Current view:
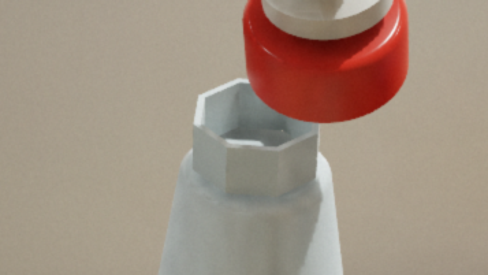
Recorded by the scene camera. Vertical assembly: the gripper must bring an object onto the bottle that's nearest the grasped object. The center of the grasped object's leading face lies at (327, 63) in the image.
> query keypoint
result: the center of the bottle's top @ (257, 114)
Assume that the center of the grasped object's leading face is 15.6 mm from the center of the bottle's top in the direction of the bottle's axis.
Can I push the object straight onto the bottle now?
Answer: No. Tilt the object's tail end 4.5 degrees right and 13.4 degrees to the far side, pivoting on its lower end. Shift the object 13.7 mm left and 3.5 mm to the far side. Then push it straight on.

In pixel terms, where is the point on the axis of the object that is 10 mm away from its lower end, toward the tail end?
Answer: (325, 28)

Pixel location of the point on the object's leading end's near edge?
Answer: (326, 123)

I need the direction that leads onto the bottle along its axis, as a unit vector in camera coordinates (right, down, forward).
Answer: [-0.04, 0.80, 0.59]

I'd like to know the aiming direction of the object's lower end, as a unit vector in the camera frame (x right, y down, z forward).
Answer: [0.04, 0.64, 0.76]

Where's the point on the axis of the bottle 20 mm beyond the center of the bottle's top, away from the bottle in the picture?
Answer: (261, 32)

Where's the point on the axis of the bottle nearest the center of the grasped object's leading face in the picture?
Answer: (260, 50)

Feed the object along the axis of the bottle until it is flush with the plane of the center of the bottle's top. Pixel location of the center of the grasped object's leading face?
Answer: (323, 127)
